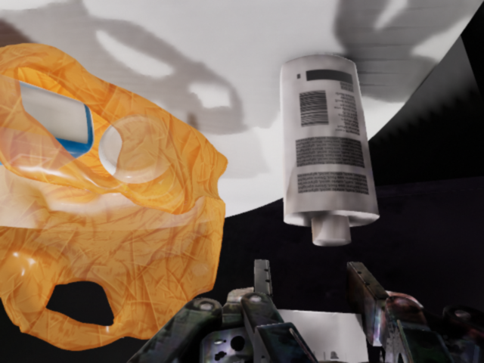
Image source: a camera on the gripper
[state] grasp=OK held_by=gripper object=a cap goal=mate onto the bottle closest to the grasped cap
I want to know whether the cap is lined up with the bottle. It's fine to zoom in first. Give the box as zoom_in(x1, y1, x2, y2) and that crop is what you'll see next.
zoom_in(200, 193, 370, 363)
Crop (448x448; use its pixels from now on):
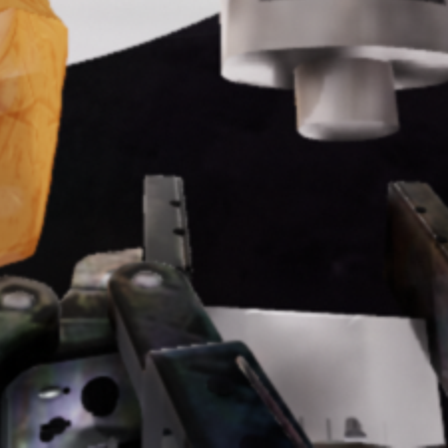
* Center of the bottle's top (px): (348, 131)
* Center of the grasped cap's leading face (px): (294, 313)
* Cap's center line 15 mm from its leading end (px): (298, 407)
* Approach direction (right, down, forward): [0.03, -0.92, 0.40]
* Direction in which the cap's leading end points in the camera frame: [0.05, -0.91, 0.42]
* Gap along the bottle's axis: 31.3 mm
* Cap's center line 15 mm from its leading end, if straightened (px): (299, 407)
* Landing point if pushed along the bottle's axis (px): (284, 141)
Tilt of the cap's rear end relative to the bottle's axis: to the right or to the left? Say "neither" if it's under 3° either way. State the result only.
neither
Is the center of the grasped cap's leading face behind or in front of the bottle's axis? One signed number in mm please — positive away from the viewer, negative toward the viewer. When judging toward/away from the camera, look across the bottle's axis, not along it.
7.9
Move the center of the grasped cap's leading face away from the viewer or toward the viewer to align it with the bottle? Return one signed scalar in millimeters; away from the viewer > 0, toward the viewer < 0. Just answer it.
-7.9
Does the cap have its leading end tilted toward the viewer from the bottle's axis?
No
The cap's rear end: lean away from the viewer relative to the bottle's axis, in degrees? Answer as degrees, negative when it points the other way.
-2
